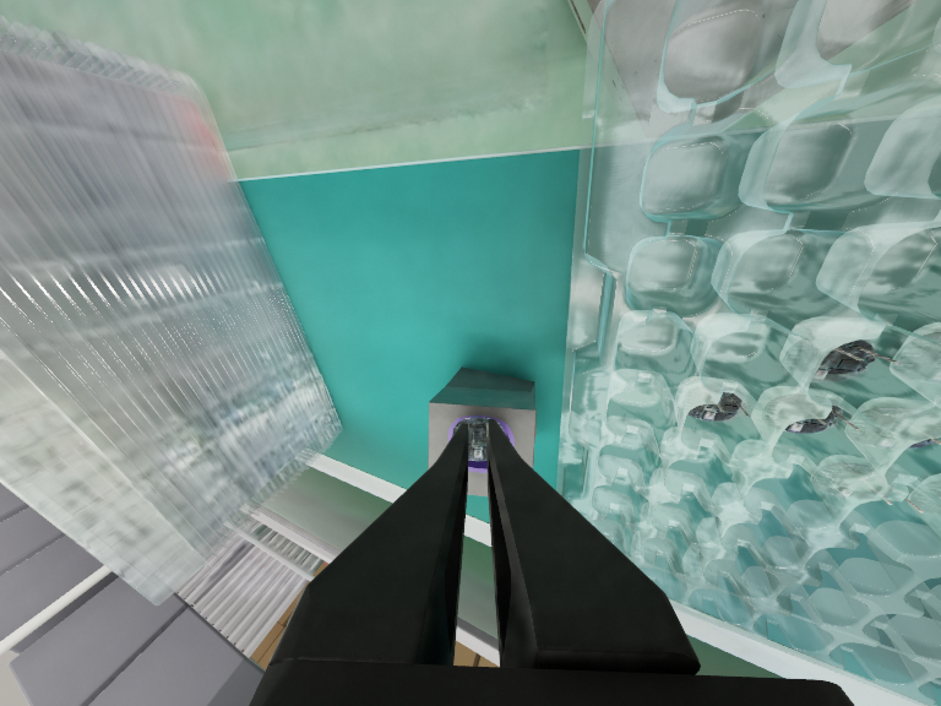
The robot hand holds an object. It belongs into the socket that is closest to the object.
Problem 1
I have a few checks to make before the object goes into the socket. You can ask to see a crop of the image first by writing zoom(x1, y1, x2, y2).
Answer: zoom(410, 370, 540, 500)
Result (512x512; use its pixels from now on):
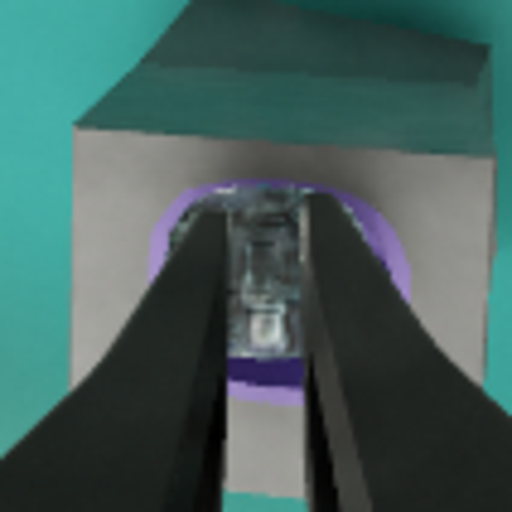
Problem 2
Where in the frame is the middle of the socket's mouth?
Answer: (274, 293)
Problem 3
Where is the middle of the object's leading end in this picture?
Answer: (265, 271)
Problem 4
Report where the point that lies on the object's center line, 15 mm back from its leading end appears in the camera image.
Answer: (265, 332)
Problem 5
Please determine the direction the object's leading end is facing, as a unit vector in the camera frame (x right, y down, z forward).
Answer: [0.03, -0.11, 0.99]
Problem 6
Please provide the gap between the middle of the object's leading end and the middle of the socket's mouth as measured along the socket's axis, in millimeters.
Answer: 8
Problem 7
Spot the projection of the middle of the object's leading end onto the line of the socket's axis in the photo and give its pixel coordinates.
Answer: (267, 323)
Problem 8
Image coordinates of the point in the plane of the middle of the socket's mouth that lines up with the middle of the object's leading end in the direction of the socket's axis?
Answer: (273, 244)
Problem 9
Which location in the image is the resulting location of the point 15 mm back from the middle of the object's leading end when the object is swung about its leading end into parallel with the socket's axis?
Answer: (248, 330)
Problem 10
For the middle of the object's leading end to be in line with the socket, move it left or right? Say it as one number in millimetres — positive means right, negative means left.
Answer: 2
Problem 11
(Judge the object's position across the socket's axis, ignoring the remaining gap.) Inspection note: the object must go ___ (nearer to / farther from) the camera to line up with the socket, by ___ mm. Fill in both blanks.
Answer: Farther from, 6 mm
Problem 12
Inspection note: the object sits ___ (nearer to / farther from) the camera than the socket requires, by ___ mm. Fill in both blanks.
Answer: Nearer to, 6 mm
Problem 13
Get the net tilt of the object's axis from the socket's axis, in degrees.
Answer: 7
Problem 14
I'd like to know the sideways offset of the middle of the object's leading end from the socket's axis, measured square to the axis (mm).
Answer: 6
